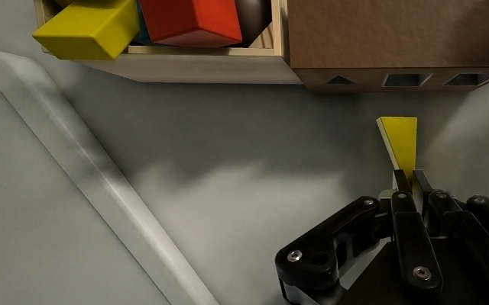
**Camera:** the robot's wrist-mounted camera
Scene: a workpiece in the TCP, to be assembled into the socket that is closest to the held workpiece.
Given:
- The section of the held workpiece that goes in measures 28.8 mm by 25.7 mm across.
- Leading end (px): [395, 118]
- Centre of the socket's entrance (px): [405, 80]
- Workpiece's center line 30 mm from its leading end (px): [393, 159]
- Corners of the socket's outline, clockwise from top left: [389, 74], [431, 73], [418, 86], [383, 86]
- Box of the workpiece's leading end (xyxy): [376, 116, 417, 120]
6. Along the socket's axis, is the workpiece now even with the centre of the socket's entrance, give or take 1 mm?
No
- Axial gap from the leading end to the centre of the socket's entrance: 24.9 mm
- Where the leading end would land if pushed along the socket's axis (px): [395, 83]
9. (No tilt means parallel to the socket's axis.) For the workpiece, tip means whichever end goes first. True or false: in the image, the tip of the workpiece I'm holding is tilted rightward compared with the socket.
True
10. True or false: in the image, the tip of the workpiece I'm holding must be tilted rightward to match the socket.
False
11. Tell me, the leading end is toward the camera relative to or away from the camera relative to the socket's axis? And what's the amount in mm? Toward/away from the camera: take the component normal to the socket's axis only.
Can't tell exactly from this view: probably between 2.0 mm away and 13.0 mm away. I'd look again from closer, or from another side.
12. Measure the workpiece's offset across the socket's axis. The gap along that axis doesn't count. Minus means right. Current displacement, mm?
7.0 mm
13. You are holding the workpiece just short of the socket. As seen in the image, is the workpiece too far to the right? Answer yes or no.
No
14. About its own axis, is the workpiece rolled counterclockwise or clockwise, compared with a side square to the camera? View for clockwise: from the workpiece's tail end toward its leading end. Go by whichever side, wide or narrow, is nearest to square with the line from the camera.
Clockwise
